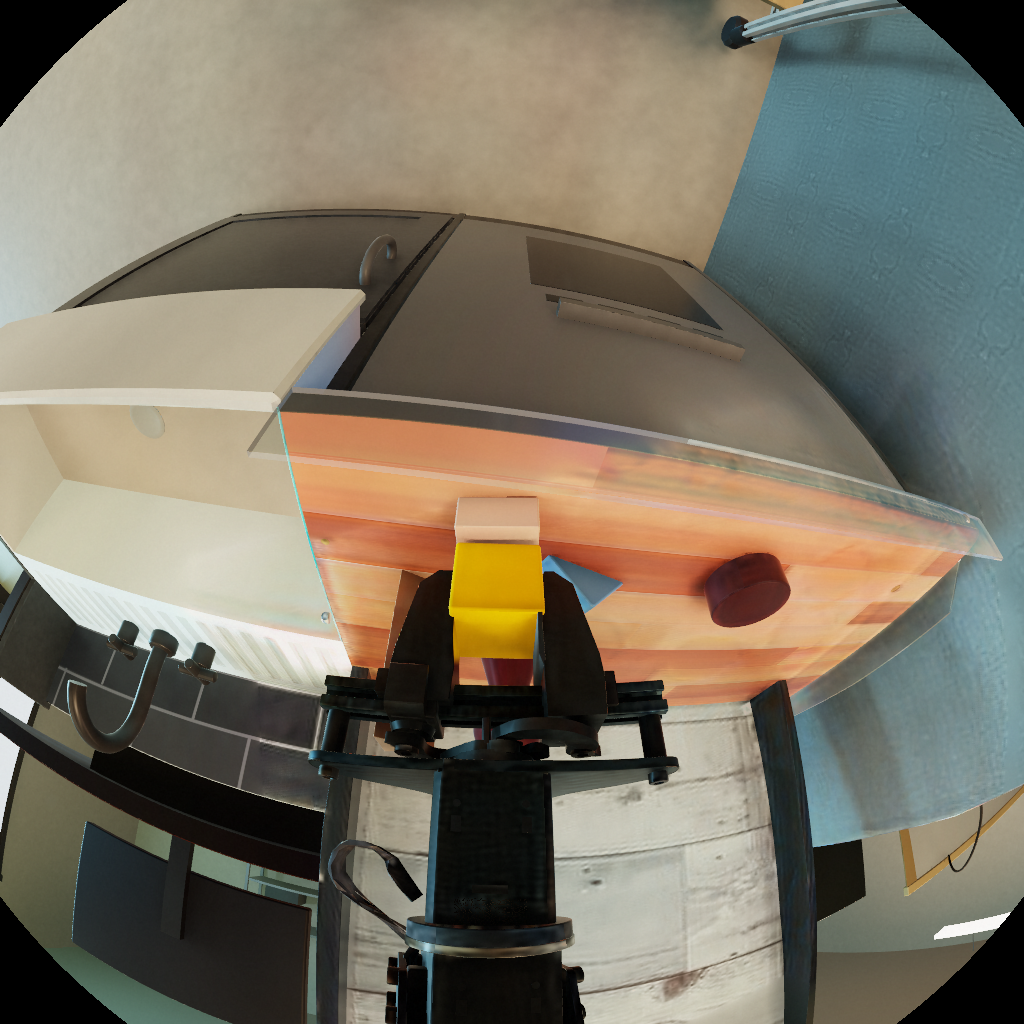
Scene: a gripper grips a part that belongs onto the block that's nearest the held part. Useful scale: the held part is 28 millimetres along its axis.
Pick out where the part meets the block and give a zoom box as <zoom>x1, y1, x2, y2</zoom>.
<zoom>420, 490, 600, 670</zoom>
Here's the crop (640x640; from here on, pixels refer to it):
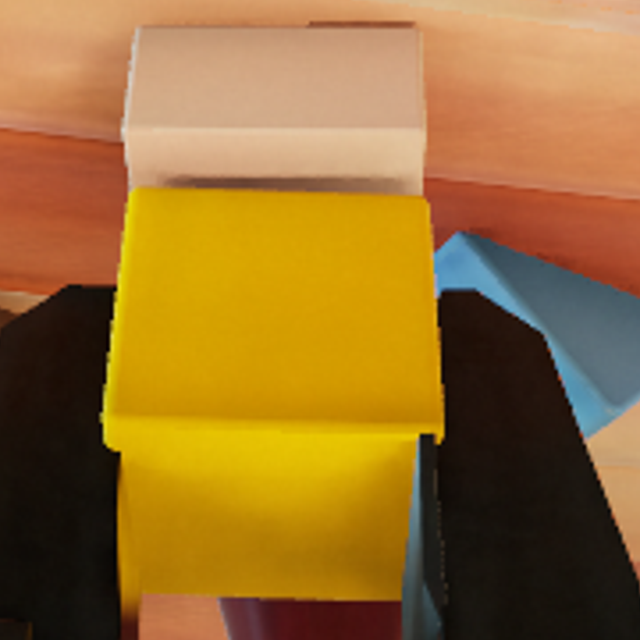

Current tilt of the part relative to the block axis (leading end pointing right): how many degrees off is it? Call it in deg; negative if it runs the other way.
0

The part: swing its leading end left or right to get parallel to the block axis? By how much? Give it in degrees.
0°
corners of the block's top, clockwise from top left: [119, 129], [428, 132], [414, 310], [145, 307]

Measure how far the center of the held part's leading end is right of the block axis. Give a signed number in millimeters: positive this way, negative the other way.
0.2
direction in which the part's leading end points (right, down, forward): [0.00, -0.66, 0.75]

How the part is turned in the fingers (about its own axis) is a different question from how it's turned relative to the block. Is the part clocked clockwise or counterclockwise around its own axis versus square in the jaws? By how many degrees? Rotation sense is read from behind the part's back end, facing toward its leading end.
clockwise, 2°
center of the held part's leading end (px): [276, 285]

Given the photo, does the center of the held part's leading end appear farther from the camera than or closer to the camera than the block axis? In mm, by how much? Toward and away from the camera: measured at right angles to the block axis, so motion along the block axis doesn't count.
farther, 4.9 mm
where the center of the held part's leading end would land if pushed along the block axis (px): [277, 256]
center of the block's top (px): [276, 226]

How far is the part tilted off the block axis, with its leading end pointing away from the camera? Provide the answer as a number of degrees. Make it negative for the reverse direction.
6

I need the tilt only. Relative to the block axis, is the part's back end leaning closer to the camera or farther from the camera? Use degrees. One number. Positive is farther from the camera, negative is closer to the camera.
-6
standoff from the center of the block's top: 3.6 mm
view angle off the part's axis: 49°

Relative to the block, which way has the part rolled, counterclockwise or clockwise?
clockwise
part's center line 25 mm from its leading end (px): [270, 492]

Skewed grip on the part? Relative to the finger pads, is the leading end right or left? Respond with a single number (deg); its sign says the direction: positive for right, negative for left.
0
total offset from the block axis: 4.9 mm
